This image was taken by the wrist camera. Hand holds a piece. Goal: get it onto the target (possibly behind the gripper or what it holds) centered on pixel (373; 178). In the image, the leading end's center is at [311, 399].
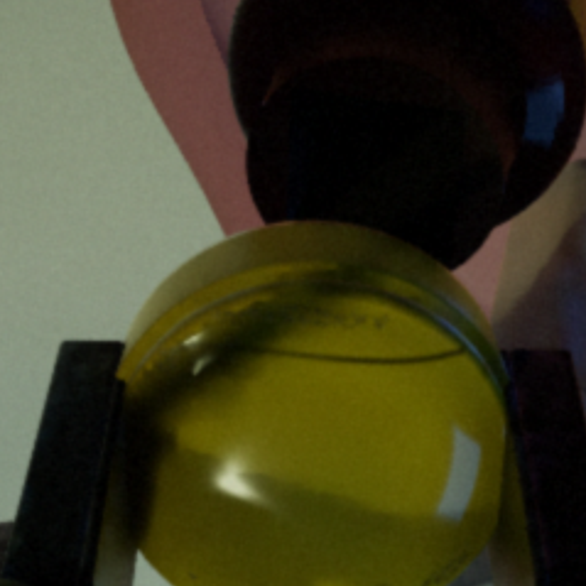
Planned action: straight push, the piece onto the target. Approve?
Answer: Not yet. Swing the piece's tail end 9.8° to the left and 10.5° further from the camera, pivoting on its leading end. Shift the piece 3.6 mm nearer to the camera. Then guide it straight on.
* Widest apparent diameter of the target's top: 262 px
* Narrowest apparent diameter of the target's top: 226 px
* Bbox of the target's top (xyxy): [246, 56, 503, 287]
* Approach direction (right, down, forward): [0.15, -0.60, 0.79]
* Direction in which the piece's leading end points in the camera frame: [-0.07, -0.51, 0.86]
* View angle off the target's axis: 30.7°
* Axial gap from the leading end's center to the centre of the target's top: 39.9 mm
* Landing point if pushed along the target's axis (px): [375, 206]
